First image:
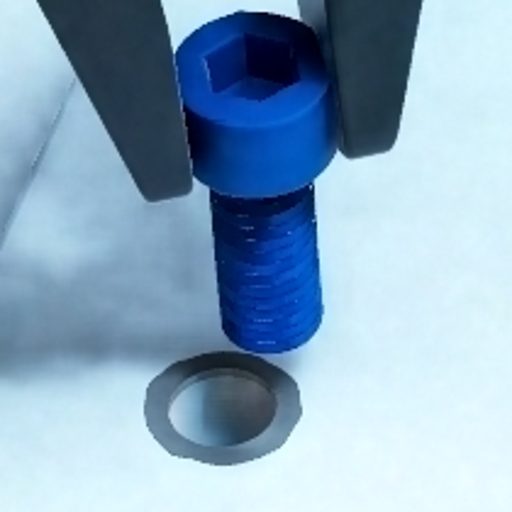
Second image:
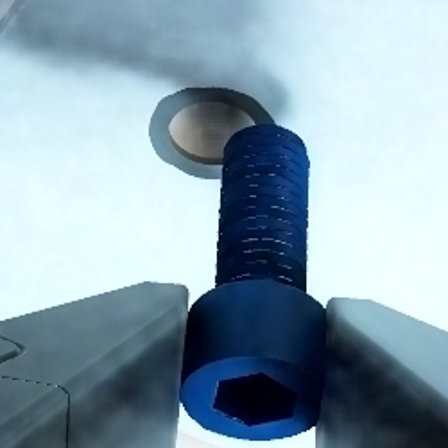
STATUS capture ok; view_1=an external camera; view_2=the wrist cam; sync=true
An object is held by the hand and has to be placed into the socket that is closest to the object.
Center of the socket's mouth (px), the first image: [222, 407]
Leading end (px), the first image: [272, 321]
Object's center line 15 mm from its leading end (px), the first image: [262, 192]
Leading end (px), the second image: [266, 153]
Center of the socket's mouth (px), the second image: [213, 134]
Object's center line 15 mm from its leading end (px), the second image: [260, 278]
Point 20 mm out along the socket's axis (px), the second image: [202, 290]
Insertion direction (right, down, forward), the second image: [0.01, -0.70, 0.71]
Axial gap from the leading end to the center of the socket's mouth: 5.3 mm
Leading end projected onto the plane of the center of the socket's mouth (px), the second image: [268, 114]
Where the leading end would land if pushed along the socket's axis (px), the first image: [276, 367]
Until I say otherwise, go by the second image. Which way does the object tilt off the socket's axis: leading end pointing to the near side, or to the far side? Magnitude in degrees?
Near side, 2°
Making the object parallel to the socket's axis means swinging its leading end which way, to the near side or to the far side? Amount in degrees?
Far side, 2°
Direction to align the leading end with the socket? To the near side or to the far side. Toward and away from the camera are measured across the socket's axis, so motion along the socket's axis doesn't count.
Far side
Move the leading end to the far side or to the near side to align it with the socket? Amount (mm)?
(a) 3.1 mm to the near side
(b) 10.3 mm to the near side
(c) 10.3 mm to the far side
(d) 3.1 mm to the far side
d
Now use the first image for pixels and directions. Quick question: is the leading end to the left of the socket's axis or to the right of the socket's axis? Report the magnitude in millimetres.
Right, 4.6 mm
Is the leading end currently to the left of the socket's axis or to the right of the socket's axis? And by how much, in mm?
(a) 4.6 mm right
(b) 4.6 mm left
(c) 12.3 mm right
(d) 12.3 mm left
a
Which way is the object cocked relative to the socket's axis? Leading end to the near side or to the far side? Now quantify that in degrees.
Far side, 3°
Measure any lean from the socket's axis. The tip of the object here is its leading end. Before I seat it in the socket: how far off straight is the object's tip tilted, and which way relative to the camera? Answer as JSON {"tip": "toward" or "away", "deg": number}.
{"tip": "away", "deg": 3}
